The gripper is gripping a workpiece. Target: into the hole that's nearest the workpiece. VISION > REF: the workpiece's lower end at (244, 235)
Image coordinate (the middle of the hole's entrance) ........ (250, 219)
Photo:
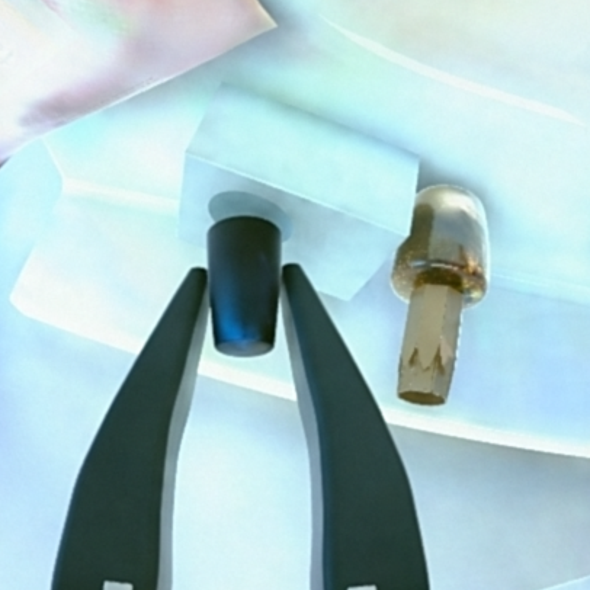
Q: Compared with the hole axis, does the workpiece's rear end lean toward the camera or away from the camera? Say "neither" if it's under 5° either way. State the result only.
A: neither

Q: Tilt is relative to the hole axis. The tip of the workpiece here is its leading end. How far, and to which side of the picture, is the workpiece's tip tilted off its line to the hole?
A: 17° to the left

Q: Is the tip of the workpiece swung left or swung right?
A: It's swung left.
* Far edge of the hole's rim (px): (242, 240)
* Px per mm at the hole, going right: 3.3
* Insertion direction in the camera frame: [0.32, -0.80, 0.50]
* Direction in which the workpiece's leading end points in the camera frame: [0.01, -0.84, 0.55]
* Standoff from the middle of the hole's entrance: 6 mm
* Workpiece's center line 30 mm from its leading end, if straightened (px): (210, 324)
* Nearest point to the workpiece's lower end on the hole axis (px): (243, 236)
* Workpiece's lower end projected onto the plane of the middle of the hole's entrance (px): (250, 219)
